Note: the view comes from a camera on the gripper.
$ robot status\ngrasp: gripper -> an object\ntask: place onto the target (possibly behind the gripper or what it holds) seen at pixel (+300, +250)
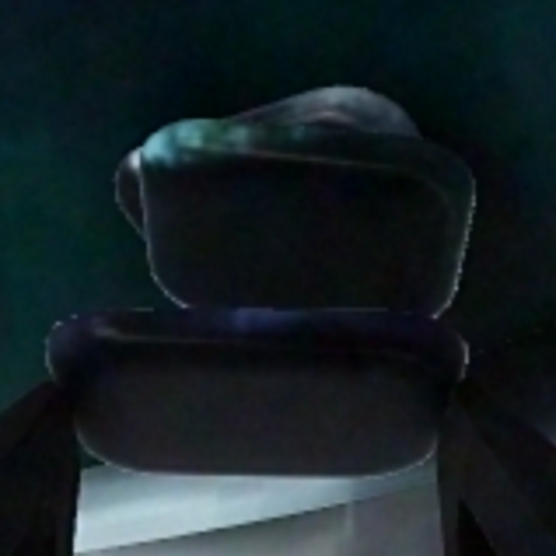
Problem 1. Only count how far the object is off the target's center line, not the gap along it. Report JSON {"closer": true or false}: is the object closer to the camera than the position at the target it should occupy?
{"closer": true}
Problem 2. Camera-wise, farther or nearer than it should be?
Nearer
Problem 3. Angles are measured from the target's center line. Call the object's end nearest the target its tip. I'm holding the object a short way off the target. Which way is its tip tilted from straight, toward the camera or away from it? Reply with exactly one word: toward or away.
toward
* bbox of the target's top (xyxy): [139, 143, 471, 341]
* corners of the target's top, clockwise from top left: (139, 143), (471, 171), (437, 341), (159, 314)
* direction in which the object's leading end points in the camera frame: [0.03, -0.78, 0.62]
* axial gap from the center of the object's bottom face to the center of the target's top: 29.2 mm
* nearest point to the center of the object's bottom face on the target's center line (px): (276, 426)
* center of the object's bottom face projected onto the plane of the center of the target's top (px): (284, 217)
